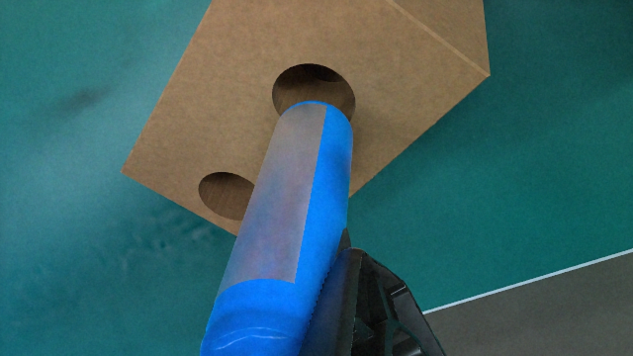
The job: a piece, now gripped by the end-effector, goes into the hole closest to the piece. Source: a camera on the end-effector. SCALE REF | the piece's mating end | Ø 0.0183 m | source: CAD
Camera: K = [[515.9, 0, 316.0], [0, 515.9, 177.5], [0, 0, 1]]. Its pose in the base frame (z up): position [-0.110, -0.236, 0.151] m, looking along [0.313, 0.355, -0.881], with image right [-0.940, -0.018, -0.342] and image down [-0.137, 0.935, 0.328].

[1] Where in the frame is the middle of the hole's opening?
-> x=313, y=101

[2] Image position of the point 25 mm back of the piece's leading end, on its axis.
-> x=301, y=196

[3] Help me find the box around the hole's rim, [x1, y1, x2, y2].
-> [271, 63, 355, 134]

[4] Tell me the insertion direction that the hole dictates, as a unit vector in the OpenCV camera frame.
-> [0.18, -0.68, 0.71]

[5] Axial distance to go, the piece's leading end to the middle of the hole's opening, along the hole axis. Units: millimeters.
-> 4.9 mm

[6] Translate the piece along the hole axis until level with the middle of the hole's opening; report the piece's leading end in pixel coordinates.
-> x=318, y=121

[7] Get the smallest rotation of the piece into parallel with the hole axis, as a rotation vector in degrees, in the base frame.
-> [-9, 5, -4]

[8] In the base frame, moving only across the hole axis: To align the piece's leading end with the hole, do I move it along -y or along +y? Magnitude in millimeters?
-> 5.5 mm -y

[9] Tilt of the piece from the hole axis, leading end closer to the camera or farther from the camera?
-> Farther

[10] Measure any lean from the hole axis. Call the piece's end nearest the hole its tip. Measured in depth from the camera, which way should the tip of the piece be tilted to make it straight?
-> Toward the camera

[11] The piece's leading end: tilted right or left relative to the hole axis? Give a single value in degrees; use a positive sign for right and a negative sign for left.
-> -2

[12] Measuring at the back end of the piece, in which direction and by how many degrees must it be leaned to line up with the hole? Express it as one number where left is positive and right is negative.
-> +2°

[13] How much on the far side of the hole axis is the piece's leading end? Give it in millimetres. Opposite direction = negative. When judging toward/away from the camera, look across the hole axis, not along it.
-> 5.4

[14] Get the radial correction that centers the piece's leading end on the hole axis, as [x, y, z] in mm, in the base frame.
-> [0.5, -5.5, 2.4]
